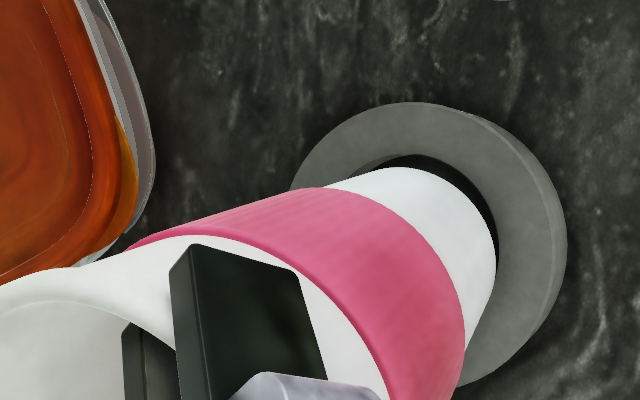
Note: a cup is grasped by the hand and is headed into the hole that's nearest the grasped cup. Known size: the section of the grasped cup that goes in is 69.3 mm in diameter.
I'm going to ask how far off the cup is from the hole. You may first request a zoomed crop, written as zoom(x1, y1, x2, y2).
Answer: zoom(240, 30, 610, 400)
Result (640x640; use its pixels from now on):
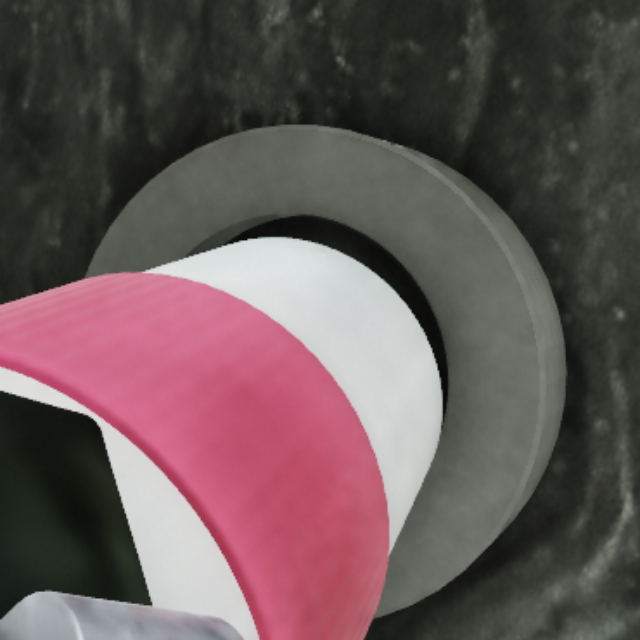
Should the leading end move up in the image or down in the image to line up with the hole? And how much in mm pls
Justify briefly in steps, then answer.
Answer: Leading end at (285, 391), hole at (285, 376)
Gap along the axis ≈ 7.5 mm
Pushed straight in, it lands at (297, 388)
Its miss has a component of 14.9 px down in the image
Scale that way ≈ 4.57 px/mm
Offset = 14.9 / 4.57 = 3.3 mm
Answer: up, 3.3 mm
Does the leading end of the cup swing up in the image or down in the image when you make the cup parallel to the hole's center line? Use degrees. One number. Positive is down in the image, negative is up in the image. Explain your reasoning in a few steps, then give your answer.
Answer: Leading end at (285, 391)
50 mm back along its center line: (191, 473)
If it were straight, that would be at (188, 419)
The difference has a component of 53.3 px down in the image
At about 5.64 px/mm, that's 53.3 / 5.64 = 9.5 mm
Its back end leans asin(9.5 / 50) = 11° that way, so its leading end points up in the image
Answer: 11
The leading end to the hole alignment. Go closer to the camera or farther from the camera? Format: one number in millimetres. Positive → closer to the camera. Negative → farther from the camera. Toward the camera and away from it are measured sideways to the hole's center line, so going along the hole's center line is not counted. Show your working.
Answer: Leading end at (285, 391), hole at (285, 376)
Gap along the axis ≈ 7.5 mm
Pushed straight in, it lands at (297, 388)
Its miss has a component of 8.3 px closer to the camera
Scale that way ≈ 4.28 px/mm
Offset = 8.3 / 4.28 = 1.9 mm
Answer: -1.9
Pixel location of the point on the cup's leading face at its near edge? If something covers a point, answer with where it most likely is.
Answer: (435, 353)
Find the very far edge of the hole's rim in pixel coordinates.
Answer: (145, 413)
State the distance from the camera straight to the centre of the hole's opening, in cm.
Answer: 27.6 cm
